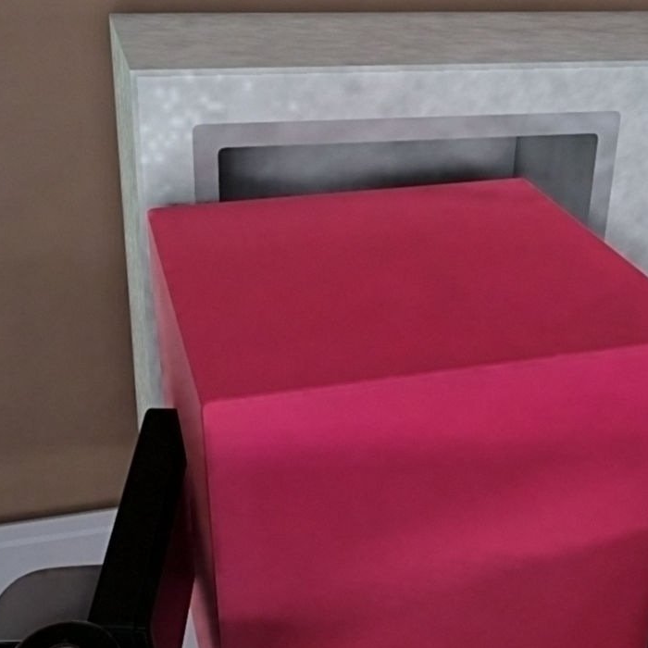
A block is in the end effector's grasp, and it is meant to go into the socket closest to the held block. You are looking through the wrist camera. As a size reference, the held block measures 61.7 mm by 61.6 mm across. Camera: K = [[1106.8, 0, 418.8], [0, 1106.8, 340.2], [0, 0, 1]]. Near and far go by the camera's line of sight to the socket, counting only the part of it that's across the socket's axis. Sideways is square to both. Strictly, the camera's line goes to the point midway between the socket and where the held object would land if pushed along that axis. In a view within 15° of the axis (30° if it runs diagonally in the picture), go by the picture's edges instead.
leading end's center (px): (346, 364)
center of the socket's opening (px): (409, 321)
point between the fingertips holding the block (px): (425, 437)
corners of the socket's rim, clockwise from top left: (217, 147), (599, 132), (559, 456), (228, 500)
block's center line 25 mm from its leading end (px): (387, 437)
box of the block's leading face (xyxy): [145, 175, 525, 542]
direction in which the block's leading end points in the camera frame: [-0.30, -0.43, 0.85]
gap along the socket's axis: 3.6 mm
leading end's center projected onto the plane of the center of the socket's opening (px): (341, 354)
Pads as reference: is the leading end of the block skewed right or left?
left
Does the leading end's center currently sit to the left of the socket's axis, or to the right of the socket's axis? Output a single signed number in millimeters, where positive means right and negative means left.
-13.1
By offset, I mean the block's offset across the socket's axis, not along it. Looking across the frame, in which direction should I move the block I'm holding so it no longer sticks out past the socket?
To the right.
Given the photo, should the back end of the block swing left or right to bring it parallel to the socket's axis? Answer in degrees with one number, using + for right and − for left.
0
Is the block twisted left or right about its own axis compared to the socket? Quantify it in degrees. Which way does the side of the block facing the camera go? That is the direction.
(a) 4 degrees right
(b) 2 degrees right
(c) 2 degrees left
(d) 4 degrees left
c
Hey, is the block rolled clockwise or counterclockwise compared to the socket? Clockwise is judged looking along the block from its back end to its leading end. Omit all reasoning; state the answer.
counterclockwise
